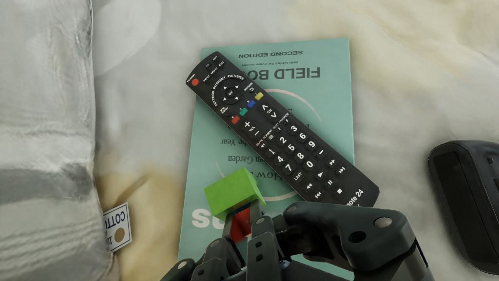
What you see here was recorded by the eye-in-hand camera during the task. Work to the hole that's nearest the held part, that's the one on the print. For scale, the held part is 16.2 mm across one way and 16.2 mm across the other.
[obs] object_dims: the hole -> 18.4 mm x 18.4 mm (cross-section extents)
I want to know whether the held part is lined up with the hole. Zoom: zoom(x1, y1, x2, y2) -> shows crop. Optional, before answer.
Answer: zoom(180, 150, 280, 250)
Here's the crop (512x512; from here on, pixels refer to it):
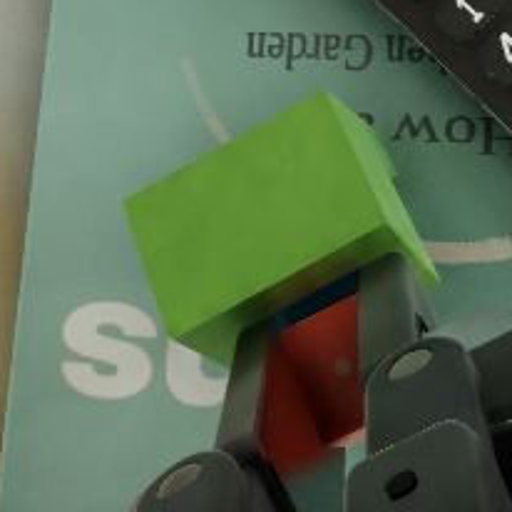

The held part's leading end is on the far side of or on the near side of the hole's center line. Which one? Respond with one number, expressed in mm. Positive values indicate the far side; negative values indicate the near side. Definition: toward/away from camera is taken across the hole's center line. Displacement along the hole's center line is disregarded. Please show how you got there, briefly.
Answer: Leading end at [332, 315], hole at [327, 309]
Gap along the axis ≈ 3.8 mm
Pushed straight in, it lands at [322, 292]
Its miss has a component of 17.6 px to the near side
Scale that way ≈ 2.28 px/mm
Offset = 17.6 / 2.28 = 7.7 mm
Answer: -7.7

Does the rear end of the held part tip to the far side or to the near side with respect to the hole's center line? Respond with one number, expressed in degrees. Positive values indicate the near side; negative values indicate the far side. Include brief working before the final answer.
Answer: If it were straight, the held part would be seen about 72° from end-on
It's seen about 79° from end-on
Its rear end leans 79 - 72 = 7° to the far side, so its leading end points to the near side
Answer: -7

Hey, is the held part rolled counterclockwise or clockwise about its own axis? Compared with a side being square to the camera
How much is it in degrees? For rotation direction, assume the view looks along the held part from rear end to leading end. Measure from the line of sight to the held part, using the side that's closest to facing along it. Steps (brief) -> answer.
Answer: Across its leading end, its midline runs from [283, 341] to [382, 290]
Square to the camera, that would run from [281, 339] to [383, 292]
So it's rolled about 10° counterclockwise
Answer: 10° counterclockwise
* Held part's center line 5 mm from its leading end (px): [346, 349]
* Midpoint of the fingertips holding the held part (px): [351, 350]
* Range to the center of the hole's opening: 18.8 cm
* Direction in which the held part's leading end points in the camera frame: [-0.40, -0.81, 0.43]
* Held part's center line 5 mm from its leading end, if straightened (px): [346, 348]
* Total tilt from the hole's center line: 8°
